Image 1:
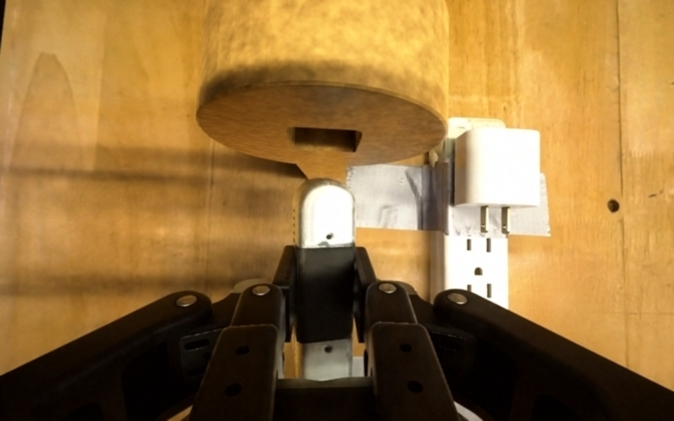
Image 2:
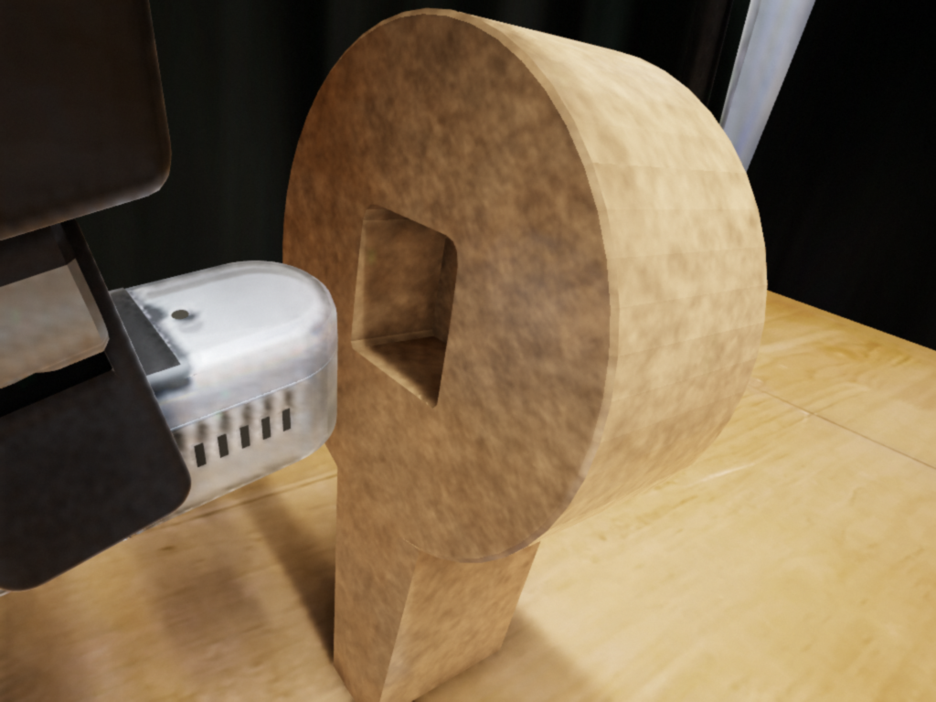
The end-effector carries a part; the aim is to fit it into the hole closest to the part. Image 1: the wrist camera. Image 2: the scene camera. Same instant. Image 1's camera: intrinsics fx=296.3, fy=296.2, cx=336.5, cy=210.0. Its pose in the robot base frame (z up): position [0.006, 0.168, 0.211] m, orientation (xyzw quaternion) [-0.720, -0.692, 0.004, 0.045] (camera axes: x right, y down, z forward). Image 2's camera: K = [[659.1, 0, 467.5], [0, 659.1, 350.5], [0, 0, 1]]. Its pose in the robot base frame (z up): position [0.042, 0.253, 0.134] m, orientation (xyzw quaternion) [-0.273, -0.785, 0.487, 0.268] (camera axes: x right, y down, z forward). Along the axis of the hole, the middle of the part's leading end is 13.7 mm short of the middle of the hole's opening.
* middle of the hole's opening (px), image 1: (324, 141)
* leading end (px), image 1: (323, 178)
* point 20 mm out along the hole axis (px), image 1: (322, 191)
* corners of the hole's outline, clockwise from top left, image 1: (283, 126), (364, 130), (355, 152), (291, 149)
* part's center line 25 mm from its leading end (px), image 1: (322, 238)
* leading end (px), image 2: (326, 340)
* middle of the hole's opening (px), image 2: (399, 301)
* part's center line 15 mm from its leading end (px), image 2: (238, 370)
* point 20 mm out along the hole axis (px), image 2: (291, 313)
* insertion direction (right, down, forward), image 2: [0.76, -0.14, 0.64]
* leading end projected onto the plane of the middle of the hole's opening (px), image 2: (396, 330)
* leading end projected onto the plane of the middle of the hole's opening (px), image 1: (324, 145)
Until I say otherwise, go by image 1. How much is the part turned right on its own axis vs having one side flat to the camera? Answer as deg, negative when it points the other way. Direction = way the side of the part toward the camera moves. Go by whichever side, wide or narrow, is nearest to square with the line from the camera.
10
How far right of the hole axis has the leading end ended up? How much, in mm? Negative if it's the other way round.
0.2
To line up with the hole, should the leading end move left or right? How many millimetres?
0.2 mm left
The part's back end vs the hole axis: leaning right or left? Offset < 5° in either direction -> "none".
none
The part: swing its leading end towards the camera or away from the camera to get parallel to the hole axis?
away
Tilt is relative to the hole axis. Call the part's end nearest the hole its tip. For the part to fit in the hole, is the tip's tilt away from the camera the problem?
No
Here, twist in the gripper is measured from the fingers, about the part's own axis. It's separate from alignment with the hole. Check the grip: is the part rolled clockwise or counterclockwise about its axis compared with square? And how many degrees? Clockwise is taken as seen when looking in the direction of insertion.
10° clockwise
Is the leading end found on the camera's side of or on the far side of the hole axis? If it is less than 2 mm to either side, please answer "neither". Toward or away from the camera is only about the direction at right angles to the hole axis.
far side
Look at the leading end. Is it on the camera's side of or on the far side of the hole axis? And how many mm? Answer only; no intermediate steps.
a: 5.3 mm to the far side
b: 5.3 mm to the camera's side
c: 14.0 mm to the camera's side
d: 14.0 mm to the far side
a
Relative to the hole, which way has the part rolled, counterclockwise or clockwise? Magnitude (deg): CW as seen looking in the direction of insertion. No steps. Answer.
10° clockwise
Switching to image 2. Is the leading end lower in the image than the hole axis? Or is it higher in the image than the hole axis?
lower
